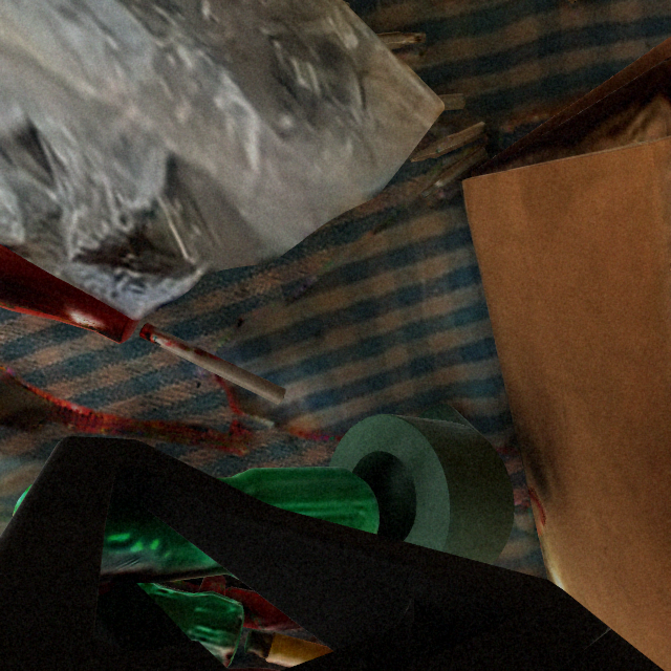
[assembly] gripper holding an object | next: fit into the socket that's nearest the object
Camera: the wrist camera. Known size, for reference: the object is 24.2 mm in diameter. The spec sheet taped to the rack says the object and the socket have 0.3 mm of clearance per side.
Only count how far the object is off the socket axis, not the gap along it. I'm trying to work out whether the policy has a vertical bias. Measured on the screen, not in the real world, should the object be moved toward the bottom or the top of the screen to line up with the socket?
Top
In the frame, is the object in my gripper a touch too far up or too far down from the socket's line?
down
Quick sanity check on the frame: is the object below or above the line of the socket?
Below
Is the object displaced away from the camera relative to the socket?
Yes
